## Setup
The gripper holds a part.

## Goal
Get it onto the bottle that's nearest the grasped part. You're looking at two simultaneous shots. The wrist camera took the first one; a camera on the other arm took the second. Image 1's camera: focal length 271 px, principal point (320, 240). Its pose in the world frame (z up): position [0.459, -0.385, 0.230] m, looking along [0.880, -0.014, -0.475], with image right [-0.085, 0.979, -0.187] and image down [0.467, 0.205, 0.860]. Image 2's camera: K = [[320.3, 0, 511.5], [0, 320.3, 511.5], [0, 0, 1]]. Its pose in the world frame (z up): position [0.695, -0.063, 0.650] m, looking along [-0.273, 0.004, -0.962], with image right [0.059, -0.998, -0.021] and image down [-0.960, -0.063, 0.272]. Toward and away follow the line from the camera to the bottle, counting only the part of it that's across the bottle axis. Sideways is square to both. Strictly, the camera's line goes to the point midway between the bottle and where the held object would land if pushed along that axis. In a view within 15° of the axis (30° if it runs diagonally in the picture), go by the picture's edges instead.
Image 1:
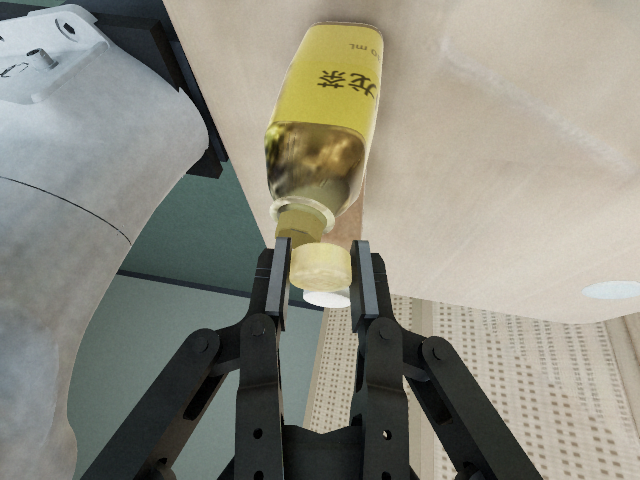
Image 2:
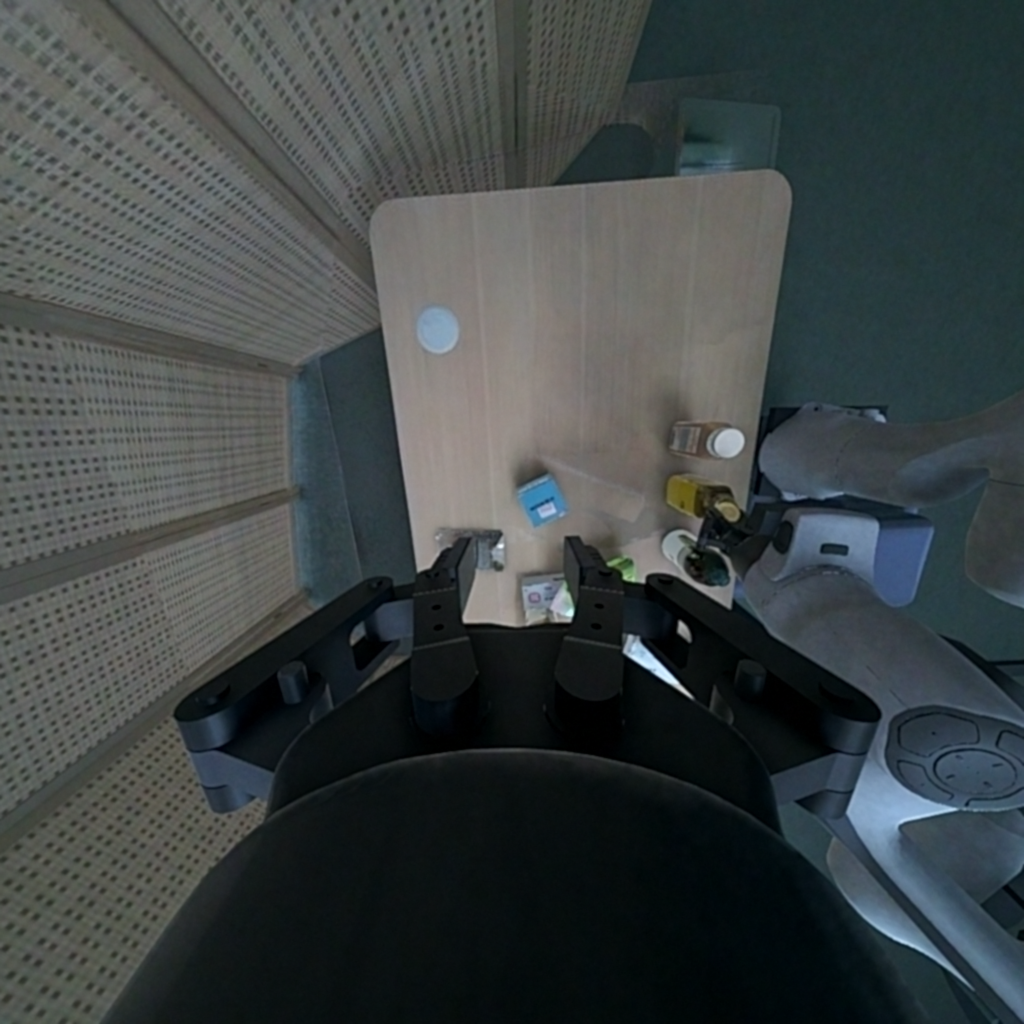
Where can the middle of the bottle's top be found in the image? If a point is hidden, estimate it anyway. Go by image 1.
(296, 240)

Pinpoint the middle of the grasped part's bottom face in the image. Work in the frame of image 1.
(320, 255)

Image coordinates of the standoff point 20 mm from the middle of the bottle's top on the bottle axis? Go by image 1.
(287, 275)

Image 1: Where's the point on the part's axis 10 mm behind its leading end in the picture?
(319, 274)

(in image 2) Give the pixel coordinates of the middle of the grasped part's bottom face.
(724, 511)

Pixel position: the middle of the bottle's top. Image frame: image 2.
(731, 510)

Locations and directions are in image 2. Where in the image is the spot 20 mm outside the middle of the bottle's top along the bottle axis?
(739, 513)

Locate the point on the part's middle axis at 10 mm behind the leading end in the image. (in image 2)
(728, 513)

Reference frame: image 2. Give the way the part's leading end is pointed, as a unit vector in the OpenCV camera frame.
[0.17, -0.28, 0.94]

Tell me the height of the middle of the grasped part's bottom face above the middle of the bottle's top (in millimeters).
6.8

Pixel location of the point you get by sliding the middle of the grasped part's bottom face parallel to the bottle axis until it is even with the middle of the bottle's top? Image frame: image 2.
(722, 510)

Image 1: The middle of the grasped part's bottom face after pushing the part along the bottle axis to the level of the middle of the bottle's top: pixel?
(322, 244)

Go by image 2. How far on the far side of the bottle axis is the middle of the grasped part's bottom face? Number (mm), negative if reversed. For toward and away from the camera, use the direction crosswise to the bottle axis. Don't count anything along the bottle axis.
-12.3

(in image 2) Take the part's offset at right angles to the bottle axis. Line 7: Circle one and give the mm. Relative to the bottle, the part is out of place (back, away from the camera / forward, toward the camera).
Forward, toward the camera, 12.3 mm

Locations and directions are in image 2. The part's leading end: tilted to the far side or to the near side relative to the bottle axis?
far side

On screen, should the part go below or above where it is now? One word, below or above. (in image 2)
above

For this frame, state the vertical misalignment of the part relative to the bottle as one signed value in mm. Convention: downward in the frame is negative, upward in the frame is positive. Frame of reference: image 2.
-5.8 mm

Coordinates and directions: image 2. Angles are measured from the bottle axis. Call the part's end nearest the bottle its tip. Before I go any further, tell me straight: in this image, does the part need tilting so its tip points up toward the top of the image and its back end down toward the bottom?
No

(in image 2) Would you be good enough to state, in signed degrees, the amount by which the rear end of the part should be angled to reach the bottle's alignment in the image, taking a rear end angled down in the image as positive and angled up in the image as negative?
-4.0°

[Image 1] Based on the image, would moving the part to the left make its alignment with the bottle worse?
No

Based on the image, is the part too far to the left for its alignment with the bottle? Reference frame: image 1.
No

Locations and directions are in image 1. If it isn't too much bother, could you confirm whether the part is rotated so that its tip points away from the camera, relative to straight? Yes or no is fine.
Yes

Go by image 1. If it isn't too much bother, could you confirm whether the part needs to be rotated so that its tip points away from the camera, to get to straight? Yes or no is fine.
No
